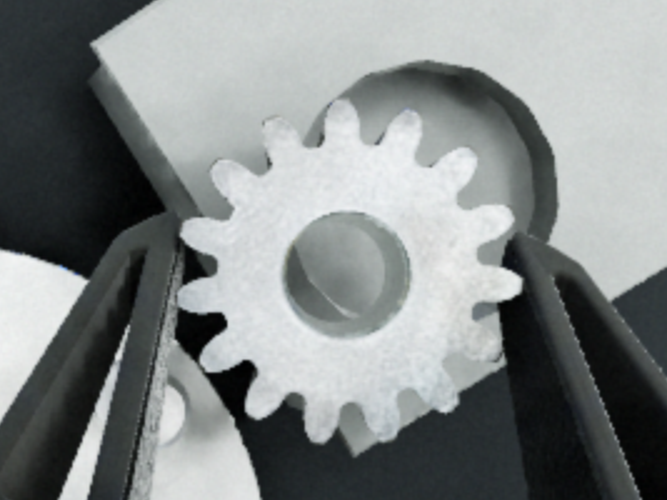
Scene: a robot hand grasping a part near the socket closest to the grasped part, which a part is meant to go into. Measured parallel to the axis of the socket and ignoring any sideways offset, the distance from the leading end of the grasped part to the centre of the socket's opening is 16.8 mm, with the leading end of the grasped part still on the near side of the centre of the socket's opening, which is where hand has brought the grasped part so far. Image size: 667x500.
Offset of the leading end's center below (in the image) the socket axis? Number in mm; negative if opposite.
9.7

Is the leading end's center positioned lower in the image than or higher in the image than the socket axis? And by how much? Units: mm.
Lower, 9.7 mm

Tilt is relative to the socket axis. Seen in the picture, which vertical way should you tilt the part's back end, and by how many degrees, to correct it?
Down, 6°

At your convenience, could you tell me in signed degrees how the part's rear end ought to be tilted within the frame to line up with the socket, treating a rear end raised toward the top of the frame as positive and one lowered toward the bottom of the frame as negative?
-6°
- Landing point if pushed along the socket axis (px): (321, 260)
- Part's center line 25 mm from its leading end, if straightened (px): (362, 296)
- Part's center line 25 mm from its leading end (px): (346, 274)
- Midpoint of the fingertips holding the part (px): (342, 241)
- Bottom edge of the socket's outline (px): (418, 336)

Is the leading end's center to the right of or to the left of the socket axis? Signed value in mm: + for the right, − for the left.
-16.9

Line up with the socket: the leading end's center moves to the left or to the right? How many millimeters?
Right, 16.9 mm
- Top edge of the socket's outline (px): (428, 60)
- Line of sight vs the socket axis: 14°
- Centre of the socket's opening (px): (423, 202)
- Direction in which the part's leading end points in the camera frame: [0.06, -0.07, 1.00]

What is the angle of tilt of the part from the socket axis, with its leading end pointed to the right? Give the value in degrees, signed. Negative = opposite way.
5

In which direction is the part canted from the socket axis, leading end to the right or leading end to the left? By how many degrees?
Right, 5°
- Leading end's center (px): (334, 272)
